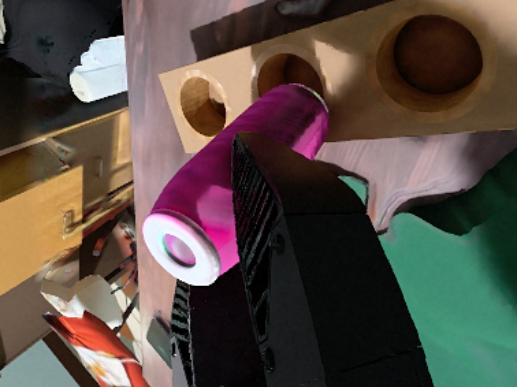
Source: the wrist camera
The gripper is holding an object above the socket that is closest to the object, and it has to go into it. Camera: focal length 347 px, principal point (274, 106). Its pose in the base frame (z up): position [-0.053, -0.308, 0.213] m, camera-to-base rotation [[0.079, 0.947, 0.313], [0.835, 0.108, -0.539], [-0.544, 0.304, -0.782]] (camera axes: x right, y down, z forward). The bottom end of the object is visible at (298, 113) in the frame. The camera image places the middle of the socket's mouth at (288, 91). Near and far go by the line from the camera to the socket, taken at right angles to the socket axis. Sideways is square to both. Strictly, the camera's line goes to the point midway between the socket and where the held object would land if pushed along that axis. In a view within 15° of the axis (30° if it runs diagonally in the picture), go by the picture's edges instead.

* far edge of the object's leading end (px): (275, 126)
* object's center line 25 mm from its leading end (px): (279, 134)
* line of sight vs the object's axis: 35°
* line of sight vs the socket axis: 35°
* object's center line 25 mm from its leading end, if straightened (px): (273, 129)
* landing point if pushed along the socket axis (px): (301, 111)

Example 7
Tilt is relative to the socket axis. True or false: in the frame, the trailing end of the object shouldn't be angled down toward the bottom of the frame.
True

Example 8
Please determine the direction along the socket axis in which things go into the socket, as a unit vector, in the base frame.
[0.00, 0.00, -1.00]

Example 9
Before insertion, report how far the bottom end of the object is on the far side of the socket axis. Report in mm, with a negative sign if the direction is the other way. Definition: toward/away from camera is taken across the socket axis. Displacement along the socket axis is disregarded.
0

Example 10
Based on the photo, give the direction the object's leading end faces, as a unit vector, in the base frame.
[-0.11, -0.12, -0.99]

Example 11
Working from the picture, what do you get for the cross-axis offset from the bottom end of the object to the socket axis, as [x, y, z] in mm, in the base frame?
[-11.5, -7.5, 0.0]

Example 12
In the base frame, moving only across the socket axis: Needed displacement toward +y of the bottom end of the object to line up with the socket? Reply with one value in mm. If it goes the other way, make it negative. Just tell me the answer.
-7

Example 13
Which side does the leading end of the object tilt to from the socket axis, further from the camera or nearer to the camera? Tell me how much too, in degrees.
3° further

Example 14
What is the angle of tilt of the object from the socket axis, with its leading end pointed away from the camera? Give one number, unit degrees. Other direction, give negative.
3

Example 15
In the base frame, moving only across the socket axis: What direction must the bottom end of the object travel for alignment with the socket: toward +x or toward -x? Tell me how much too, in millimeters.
11 mm -x
